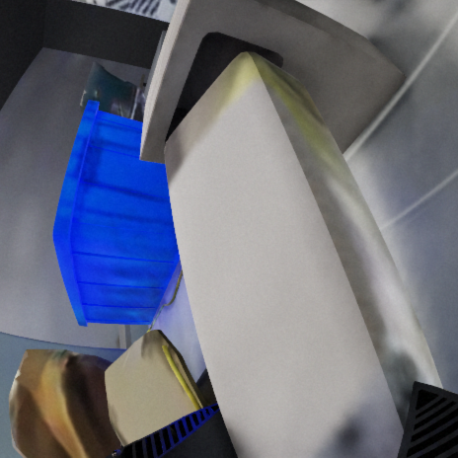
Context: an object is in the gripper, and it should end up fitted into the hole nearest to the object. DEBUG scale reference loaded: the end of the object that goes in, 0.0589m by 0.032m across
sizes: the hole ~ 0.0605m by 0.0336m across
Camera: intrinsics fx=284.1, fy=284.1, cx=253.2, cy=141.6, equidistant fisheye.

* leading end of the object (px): (227, 109)
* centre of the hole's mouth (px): (218, 104)
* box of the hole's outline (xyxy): [162, 28, 288, 158]
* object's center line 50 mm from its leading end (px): (264, 224)
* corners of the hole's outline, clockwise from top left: (206, 28), (288, 56), (228, 158), (162, 147)
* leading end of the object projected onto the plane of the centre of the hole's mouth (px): (226, 103)
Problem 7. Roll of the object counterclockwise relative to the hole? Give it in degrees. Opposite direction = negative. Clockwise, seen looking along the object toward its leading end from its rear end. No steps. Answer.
-14
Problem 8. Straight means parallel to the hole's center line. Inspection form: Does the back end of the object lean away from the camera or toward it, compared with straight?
The back end leans 8° away from the camera.
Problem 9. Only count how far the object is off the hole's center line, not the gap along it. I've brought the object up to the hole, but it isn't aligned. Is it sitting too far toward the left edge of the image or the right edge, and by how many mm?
The right edge, 3.1 mm
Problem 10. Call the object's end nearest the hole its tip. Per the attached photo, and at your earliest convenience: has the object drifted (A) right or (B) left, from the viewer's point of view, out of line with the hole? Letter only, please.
A
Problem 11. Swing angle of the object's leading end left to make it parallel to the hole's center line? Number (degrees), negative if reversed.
-3
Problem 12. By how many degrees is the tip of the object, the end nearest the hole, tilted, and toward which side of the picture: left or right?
3° to the left
